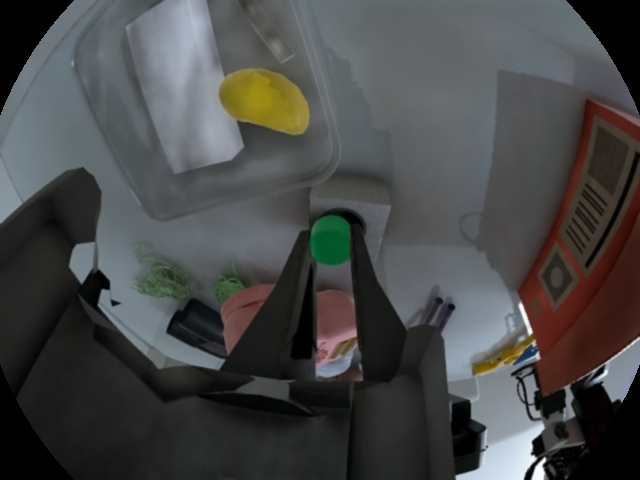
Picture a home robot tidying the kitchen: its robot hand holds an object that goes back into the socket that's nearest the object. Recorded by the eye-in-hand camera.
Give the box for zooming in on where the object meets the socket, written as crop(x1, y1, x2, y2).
crop(280, 160, 400, 280)
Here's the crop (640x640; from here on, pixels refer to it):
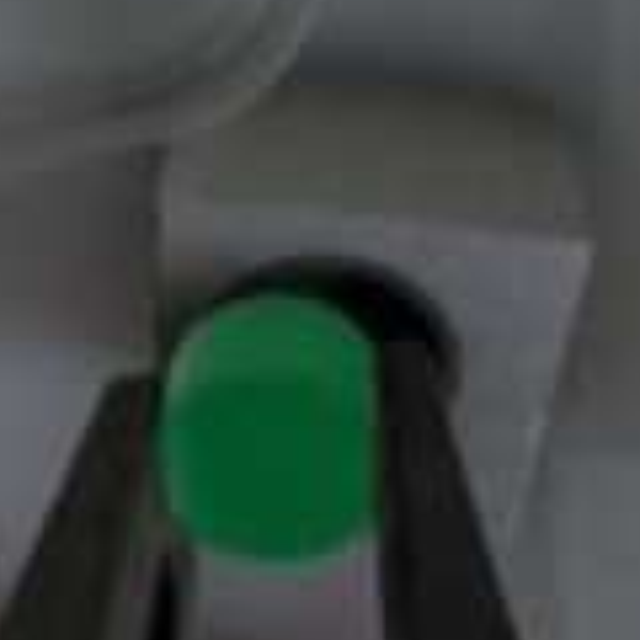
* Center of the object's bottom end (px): (277, 393)
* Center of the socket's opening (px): (326, 370)
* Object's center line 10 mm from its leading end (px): (272, 458)
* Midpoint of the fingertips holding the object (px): (273, 391)
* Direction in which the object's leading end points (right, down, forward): [0.09, -0.59, 0.81]
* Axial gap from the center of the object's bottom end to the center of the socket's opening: 4 mm
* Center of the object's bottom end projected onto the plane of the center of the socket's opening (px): (279, 368)

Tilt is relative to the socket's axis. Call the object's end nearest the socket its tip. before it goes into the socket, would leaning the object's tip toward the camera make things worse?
no
